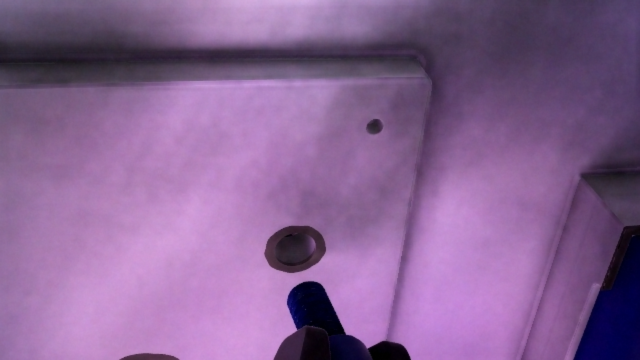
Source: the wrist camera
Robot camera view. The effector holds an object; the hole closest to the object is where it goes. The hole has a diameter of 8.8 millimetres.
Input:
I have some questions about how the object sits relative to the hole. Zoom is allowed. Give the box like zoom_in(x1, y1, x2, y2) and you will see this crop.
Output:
zoom_in(190, 180, 370, 360)
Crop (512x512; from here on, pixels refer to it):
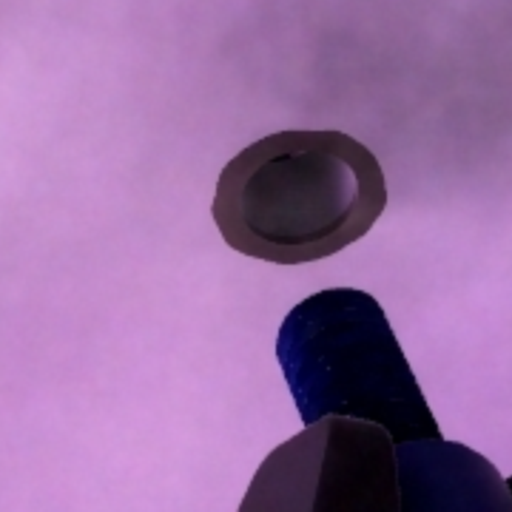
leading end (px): [329, 331]
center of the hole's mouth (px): [299, 198]
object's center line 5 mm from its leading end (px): [346, 373]
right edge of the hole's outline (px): [357, 181]
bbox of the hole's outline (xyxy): [239, 150, 358, 244]
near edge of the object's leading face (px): [316, 285]
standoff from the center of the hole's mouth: 10.1 mm
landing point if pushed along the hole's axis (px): [303, 238]
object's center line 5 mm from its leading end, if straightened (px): [343, 380]

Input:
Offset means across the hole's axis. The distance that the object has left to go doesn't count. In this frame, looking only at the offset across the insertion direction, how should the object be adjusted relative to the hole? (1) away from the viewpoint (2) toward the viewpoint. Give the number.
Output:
2

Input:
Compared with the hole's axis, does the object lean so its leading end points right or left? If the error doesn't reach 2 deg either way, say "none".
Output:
left

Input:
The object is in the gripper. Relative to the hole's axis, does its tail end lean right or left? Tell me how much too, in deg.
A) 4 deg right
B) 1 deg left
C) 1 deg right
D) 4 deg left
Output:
A

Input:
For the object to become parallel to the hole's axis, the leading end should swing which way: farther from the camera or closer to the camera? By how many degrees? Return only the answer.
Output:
7 deg closer

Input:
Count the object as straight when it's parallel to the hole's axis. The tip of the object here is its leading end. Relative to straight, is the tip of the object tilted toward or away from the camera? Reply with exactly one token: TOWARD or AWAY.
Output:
AWAY
